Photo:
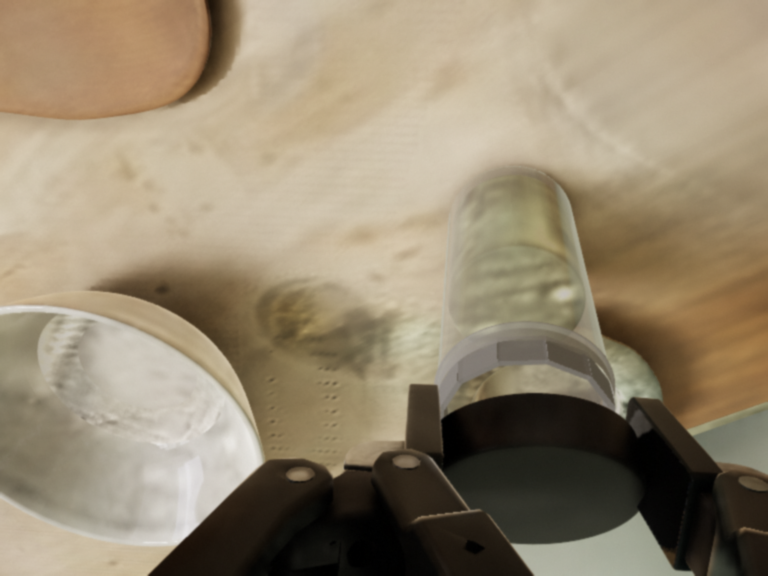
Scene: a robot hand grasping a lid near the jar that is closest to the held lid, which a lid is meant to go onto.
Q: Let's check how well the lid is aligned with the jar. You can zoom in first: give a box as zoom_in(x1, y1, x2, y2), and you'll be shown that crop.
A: zoom_in(380, 256, 700, 576)
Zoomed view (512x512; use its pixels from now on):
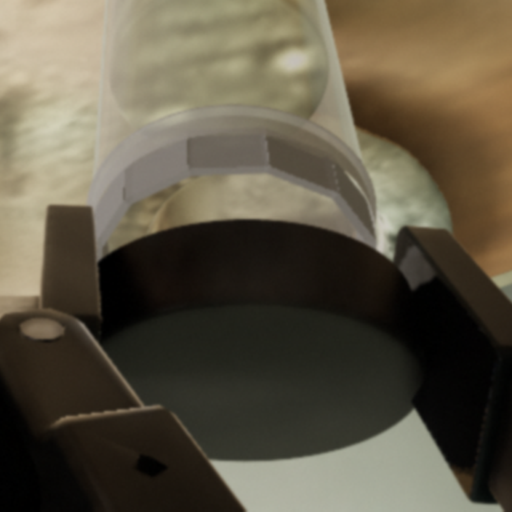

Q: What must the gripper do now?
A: Tilt the lid's rear end 11° toward the viewer, pivoting on its leading end. Then slide it straight on.
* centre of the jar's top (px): x=232, y=271
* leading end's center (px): x=237, y=313
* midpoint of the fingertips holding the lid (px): x=234, y=268
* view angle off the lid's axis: 60°
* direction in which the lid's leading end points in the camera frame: [0.07, -0.73, 0.68]
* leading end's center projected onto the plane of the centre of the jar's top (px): x=233, y=274
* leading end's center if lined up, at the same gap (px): x=236, y=310
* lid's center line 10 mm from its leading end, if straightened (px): x=242, y=367
